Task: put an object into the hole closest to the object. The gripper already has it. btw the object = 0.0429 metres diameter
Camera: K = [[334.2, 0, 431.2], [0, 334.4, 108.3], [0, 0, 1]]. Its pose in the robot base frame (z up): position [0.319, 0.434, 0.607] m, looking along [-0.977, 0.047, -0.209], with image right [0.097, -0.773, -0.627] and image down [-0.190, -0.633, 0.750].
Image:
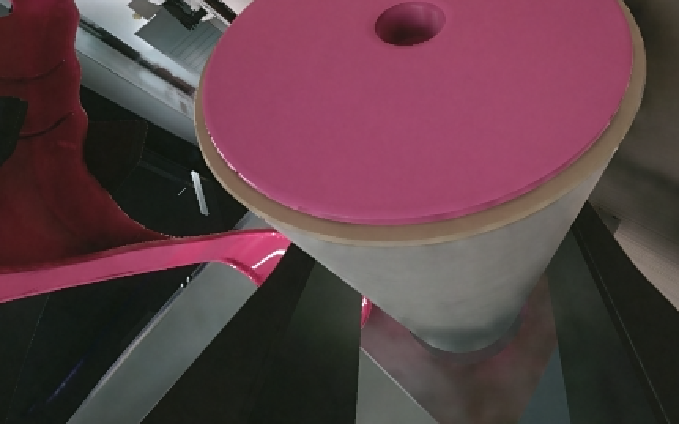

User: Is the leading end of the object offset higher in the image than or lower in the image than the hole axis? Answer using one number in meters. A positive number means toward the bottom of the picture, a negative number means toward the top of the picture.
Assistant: -0.0038
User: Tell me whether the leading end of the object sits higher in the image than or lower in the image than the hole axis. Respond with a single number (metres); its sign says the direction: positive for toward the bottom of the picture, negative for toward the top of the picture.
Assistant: -0.0038
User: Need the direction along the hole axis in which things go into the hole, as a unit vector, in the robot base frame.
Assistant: [-0.95, -0.31, 0.00]
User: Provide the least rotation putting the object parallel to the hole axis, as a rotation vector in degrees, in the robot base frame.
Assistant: [4, -13, -9]
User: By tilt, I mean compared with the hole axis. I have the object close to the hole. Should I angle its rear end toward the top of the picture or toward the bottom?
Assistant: Bottom
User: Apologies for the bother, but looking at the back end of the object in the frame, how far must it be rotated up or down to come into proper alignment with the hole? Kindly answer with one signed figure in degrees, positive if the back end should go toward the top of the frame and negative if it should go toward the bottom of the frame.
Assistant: -17°
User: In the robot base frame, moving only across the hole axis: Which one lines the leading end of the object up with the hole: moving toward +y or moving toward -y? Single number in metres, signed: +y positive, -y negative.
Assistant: -0.0026
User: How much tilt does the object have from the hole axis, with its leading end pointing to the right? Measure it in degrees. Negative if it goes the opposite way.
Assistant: -2
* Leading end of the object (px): [457, 272]
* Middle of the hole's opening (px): [460, 283]
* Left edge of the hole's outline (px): [395, 282]
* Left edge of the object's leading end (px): [393, 271]
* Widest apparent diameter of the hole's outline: 150 px
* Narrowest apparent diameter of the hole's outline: 131 px
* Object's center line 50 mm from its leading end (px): [446, 214]
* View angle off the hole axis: 7°
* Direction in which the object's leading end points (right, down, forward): [0.11, 0.63, 0.77]
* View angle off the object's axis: 13°
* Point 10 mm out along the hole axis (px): [457, 286]
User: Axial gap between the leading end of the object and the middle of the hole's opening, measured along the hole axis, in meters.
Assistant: Hard to tell when looking along the axis: probably 0.0000 to 0.0090 m. A look from the side would help.
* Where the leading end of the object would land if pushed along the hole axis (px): [458, 271]
